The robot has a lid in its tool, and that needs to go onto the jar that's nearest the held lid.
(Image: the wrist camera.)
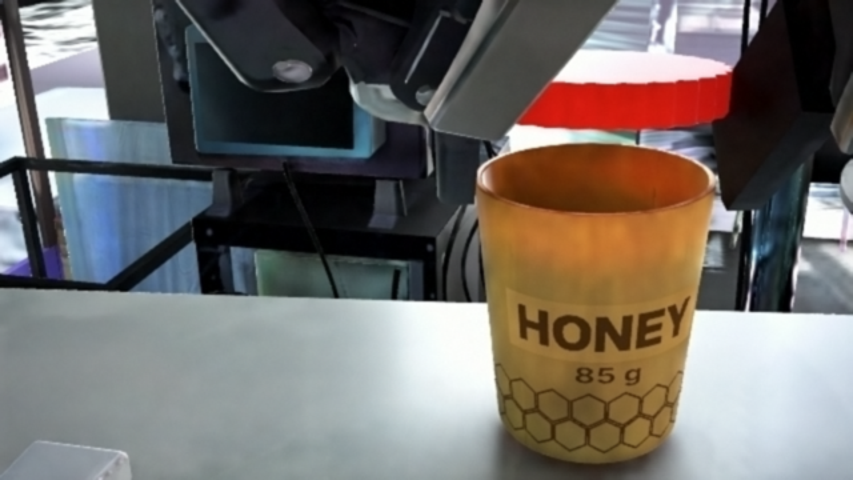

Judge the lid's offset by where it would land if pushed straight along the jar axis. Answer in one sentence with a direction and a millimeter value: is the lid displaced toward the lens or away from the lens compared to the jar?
It is displaced 3.6 mm away from the lens.
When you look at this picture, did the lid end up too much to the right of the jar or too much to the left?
left
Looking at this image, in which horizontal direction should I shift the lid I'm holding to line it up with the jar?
To the right.
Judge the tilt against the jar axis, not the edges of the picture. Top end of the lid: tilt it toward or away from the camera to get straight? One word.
toward
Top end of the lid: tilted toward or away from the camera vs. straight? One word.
away
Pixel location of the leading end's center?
(591,105)
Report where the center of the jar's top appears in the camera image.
(592,173)
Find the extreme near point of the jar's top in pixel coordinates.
(591,215)
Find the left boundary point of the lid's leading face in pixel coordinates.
(459,102)
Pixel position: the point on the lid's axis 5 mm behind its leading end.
(592,78)
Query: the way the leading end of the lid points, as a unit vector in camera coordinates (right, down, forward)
[0.01, 0.95, 0.31]
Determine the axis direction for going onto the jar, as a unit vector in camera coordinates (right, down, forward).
[0.03, 0.93, 0.37]
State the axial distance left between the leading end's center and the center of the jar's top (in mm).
12.2 mm
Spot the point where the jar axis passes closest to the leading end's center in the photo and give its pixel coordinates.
(595,110)
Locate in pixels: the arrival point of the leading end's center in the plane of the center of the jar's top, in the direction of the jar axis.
(589,167)
